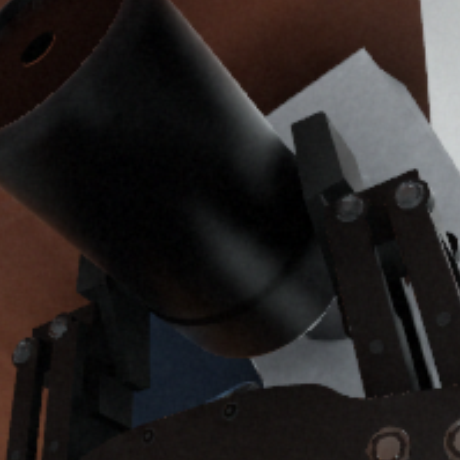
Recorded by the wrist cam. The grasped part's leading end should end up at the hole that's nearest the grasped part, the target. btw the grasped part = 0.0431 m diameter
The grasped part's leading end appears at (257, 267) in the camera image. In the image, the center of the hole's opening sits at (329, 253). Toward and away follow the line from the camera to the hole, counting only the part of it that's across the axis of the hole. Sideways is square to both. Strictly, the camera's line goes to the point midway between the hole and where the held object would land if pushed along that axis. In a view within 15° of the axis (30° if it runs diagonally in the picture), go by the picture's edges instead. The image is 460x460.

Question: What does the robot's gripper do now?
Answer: Tilt the grasped part's rear end 11 degrees toward the bottom of the picture and 13 degrees to the near side, pivoting on its leading end. Shift the grasped part 11.6 mm toward the top of the picture and 2.2 mm to the near side. Then guide it straight in.
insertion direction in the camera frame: [0.43, 0.17, 0.89]
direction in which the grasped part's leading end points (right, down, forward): [0.48, 0.43, 0.76]
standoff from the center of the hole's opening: 27.2 mm
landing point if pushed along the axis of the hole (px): (299, 288)
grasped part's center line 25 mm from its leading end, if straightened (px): (205, 242)
